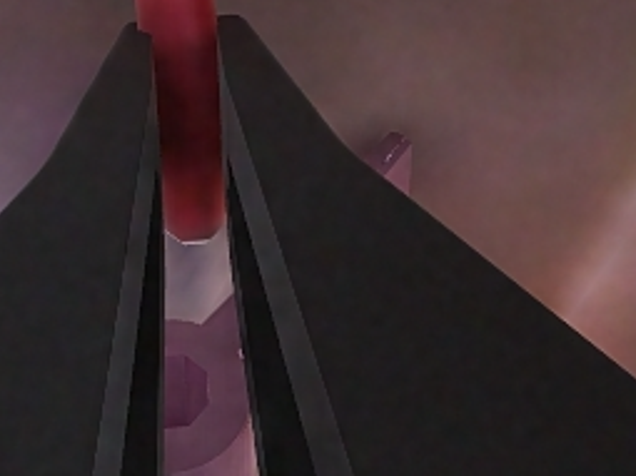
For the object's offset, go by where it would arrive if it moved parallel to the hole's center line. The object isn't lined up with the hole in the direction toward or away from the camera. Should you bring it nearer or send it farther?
Farther

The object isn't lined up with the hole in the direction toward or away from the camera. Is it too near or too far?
Too near

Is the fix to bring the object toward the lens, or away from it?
Away from the lens, 3 mm.

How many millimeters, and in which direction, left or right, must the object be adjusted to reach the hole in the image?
4 mm, left

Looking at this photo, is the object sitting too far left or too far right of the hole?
It's sitting too far right.

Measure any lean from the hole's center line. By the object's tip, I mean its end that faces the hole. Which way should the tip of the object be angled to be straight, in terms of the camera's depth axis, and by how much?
Toward the camera, 2.2°

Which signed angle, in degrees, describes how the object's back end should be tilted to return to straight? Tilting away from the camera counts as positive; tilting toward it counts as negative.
+2.2°
